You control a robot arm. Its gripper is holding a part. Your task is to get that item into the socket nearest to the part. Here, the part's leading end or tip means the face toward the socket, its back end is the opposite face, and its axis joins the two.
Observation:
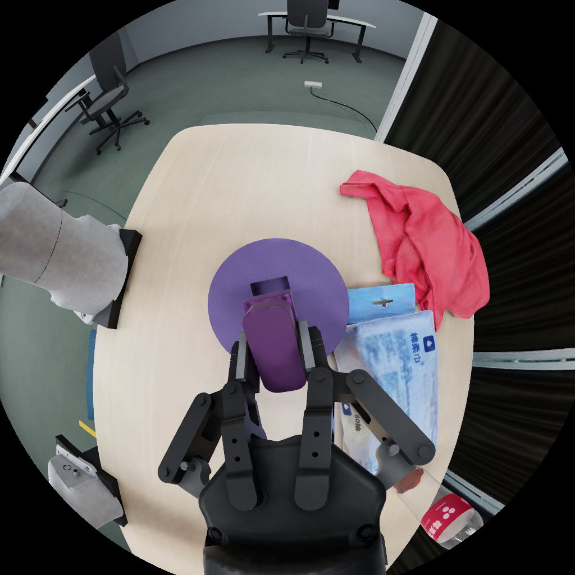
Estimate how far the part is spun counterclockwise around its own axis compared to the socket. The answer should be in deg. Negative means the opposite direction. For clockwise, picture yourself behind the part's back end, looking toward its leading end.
1

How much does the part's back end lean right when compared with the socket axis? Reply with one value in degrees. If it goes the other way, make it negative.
0

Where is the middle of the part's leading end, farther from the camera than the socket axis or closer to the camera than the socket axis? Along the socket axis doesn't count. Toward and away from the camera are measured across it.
closer

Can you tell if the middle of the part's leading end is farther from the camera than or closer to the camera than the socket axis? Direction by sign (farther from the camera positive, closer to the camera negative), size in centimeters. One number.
-0.33
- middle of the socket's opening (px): (276, 313)
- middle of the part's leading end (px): (279, 333)
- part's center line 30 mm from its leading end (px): (276, 353)
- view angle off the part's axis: 25°
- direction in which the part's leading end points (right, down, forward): [0.03, -0.21, 0.98]

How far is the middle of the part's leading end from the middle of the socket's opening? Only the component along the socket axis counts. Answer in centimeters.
Hard to tell from this far: roughly 4.60 to 6.80 cm. A closer look would settle it.
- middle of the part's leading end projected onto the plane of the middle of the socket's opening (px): (283, 311)
